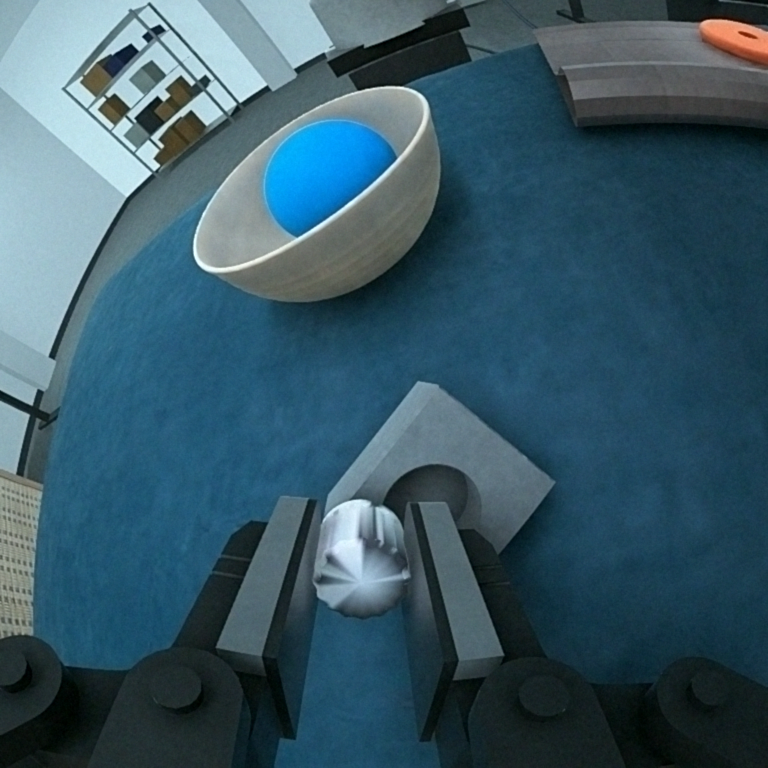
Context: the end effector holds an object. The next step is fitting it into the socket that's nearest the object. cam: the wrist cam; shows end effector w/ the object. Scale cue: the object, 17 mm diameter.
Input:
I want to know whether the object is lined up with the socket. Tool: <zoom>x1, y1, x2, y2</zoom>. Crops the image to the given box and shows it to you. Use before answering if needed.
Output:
<zoom>160, 330, 590, 760</zoom>
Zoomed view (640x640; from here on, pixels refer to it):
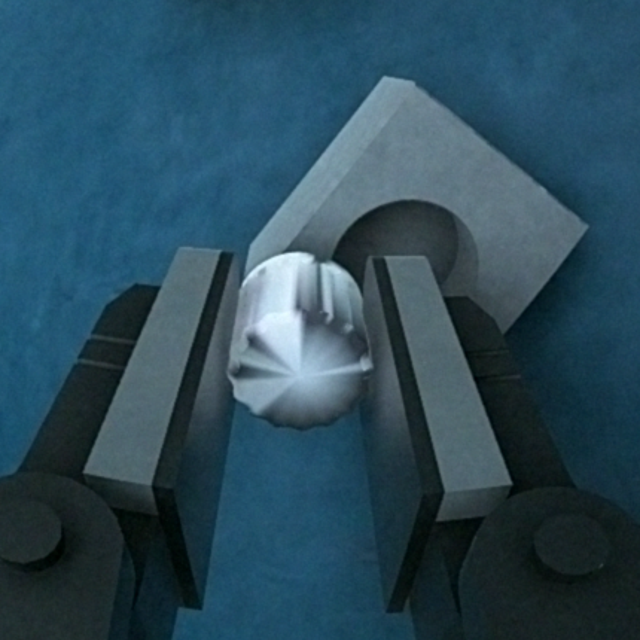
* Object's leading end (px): [299, 311]
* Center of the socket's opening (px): [405, 273]
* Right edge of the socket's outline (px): [477, 250]
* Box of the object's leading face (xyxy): [236, 252, 363, 365]
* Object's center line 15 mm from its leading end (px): [300, 363]
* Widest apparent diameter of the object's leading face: 127 px
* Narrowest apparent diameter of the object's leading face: 113 px
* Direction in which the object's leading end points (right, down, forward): [-0.06, 0.00, 1.00]
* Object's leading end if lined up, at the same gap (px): [413, 287]
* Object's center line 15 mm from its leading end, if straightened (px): [302, 367]
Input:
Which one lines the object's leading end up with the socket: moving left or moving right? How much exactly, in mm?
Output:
Right, 16 mm
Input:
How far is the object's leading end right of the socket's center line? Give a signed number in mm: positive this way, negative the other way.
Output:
-16
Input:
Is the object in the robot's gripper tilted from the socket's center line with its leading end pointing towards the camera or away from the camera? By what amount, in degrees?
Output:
Away, 2°
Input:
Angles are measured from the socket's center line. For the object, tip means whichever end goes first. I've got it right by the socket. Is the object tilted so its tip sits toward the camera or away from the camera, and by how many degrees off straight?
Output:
Tip away from the camera, 2°
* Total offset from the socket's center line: 16 mm
